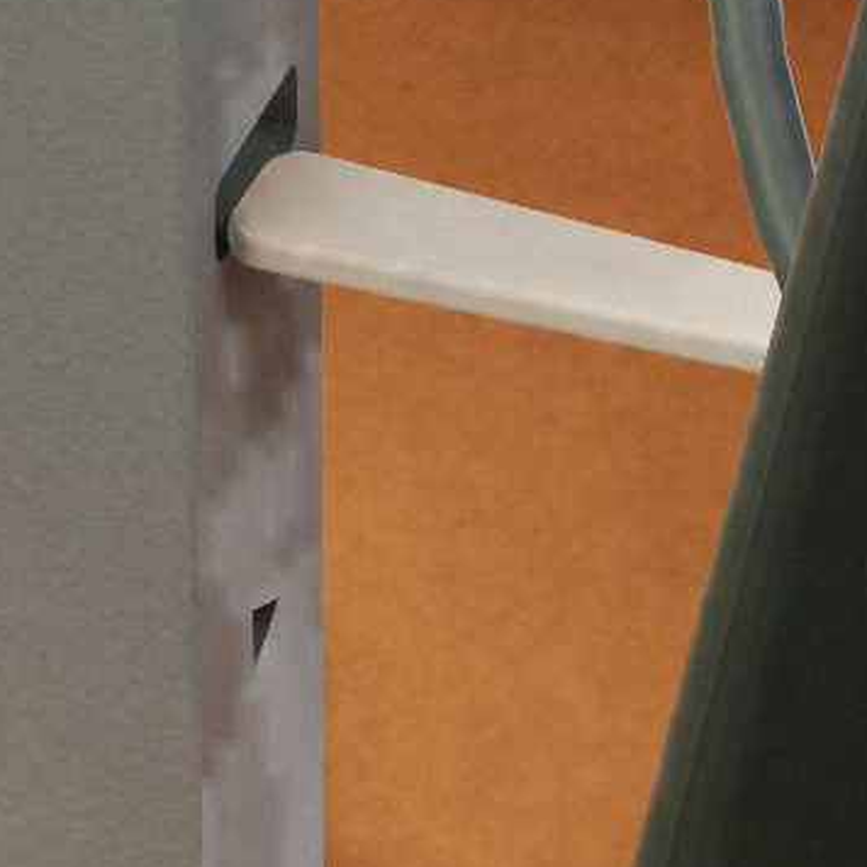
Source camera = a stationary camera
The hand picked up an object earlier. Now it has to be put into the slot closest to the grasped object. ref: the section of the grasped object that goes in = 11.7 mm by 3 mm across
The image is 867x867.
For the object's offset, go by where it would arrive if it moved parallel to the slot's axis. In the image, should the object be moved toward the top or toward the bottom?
Top
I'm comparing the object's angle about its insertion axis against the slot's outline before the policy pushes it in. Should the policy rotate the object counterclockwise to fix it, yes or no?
Yes.
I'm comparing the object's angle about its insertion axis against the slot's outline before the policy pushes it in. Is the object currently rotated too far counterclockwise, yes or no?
No.
